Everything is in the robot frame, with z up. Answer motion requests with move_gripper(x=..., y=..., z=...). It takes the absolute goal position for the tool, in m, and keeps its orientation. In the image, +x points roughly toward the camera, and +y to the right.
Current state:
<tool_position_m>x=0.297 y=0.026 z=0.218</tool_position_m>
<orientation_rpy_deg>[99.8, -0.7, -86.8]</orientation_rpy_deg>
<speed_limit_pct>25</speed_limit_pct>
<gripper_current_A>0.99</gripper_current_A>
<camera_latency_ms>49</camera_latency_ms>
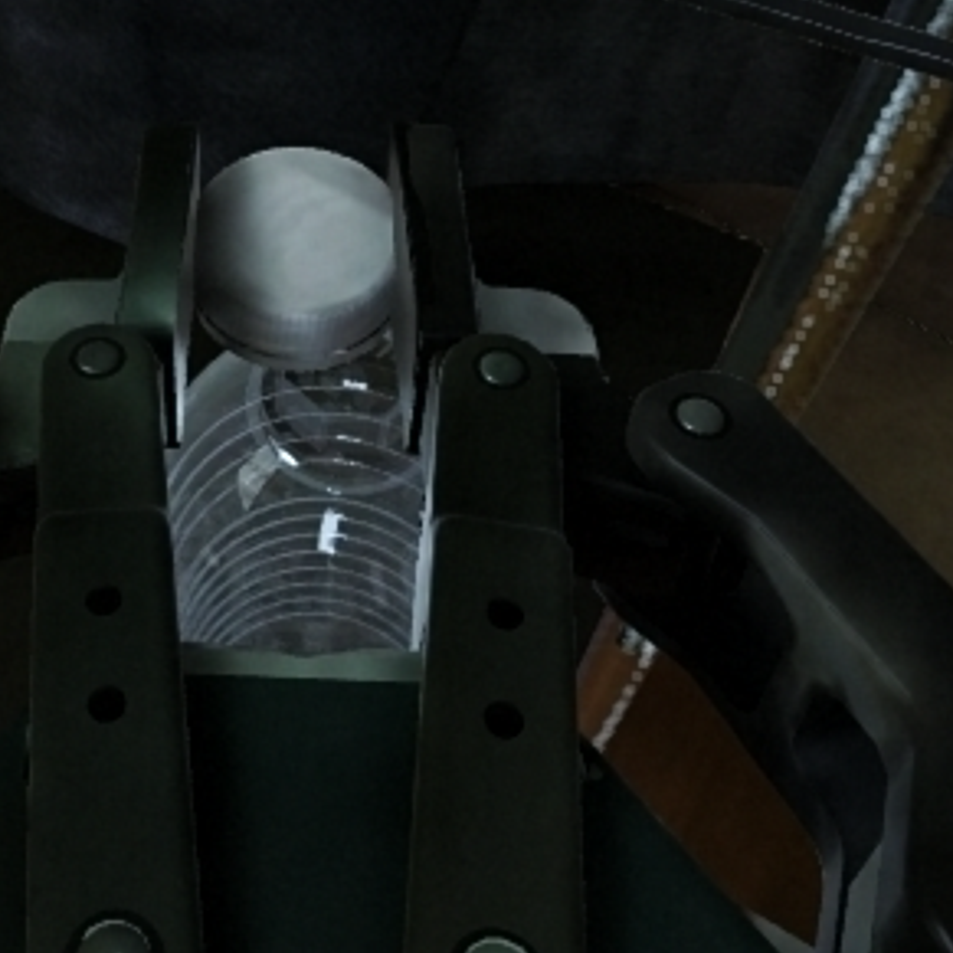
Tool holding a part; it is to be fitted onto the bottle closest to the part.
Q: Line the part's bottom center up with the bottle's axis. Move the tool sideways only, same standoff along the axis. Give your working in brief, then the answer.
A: Now at x=0.297 y=0.026 z=0.218
Move by x=0.003 y=0.008 z=0.000
x: 0.297 + 0.003 = 0.300
y: 0.026 + 0.008 = 0.034
z: 0.218 + 0.000 = 0.218
Final answer: move_gripper(x=0.300, y=0.034, z=0.218)
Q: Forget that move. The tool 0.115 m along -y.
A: move_gripper(x=0.297, y=-0.089, z=0.218)
